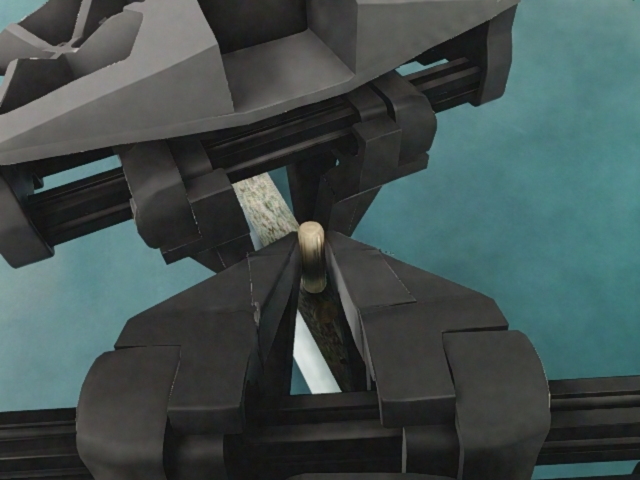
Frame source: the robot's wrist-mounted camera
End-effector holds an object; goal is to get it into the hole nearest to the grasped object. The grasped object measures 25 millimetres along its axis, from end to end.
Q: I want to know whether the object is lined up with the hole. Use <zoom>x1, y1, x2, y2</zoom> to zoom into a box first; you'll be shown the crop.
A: <zoom>220, 180, 390, 350</zoom>
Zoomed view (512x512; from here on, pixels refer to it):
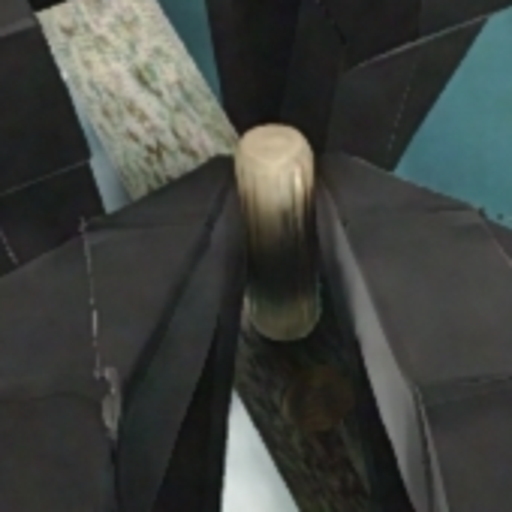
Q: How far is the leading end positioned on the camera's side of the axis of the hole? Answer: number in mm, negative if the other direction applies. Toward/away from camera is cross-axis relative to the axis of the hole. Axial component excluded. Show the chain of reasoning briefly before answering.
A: Leading end at (285, 324), hole at (318, 397)
Gap along the axis ≈ 2.9 mm
Pushed straight in, it lands at (286, 339)
Its miss has a component of 60.2 px further from the camera
Scale that way ≈ 7.66 px/mm
Offset = 60.2 / 7.66 = 7.9 mm
So: -7.9
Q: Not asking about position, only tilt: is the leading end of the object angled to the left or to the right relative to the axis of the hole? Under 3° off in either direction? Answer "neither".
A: neither
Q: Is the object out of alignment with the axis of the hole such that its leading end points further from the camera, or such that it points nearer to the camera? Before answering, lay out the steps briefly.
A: Leading end at (285, 324)
20 mm back along its center line: (274, 177)
If it were straight, that would be at (278, 210)
The difference has a component of 37.3 px further from the camera
At about 7.59 px/mm, that's 37.3 / 7.59 = 4.9 mm
Its top leans asin(4.9 / 20) = 14° that way, so its leading end points nearer to the camera
So: nearer
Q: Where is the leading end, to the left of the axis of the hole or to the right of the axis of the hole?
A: left
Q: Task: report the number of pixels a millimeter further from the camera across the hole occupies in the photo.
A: 7.9
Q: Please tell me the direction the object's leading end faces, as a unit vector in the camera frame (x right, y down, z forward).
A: [0.05, 0.81, 0.59]
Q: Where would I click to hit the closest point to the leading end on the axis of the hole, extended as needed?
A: (318, 383)
